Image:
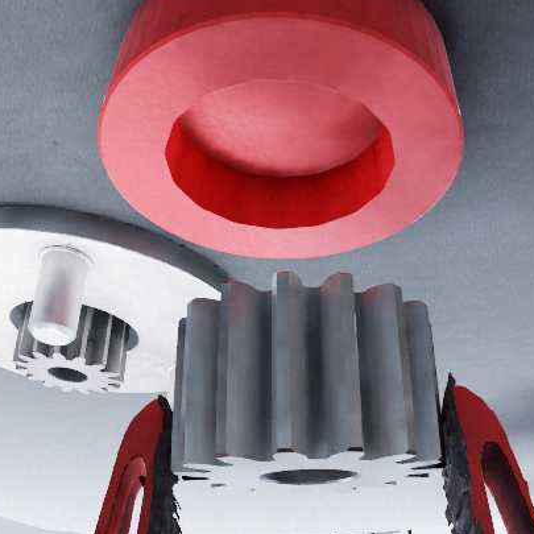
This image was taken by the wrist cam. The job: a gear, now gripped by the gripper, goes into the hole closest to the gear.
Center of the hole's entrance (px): (279,164)
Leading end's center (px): (305,328)
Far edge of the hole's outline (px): (280,229)
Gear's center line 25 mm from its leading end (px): (309,475)
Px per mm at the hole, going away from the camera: 3.3
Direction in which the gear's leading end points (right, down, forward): [-0.06, -0.84, 0.53]
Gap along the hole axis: 34.2 mm
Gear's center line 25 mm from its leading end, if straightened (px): (308,474)
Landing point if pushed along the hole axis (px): (304,170)

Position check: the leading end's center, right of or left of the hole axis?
Right

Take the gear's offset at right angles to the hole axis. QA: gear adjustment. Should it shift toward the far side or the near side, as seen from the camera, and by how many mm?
Near side, 1.9 mm

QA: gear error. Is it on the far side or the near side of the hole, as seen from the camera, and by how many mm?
Far side, 1.9 mm

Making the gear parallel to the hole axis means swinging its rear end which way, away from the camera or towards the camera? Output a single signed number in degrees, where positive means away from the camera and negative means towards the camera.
-2

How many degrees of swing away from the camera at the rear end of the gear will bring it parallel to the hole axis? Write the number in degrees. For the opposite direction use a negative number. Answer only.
-2
